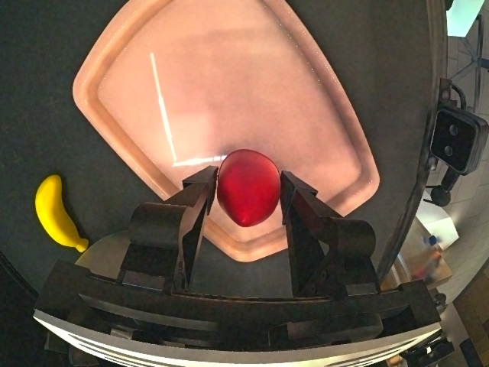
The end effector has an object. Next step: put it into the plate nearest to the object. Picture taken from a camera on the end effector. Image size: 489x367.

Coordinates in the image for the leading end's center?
(247, 179)
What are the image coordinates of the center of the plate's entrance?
(235, 132)
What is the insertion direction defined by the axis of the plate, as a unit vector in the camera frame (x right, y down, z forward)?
[0.00, -0.52, 0.85]
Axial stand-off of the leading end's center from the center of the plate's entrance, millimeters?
6.2 mm
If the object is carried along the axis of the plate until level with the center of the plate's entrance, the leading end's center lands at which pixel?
(247, 174)
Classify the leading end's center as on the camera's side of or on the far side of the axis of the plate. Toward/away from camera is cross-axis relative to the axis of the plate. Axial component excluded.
far side
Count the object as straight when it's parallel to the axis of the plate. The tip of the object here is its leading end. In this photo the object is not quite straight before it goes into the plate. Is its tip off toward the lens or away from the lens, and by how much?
Away from the lens, 7°
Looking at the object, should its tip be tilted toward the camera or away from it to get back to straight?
toward
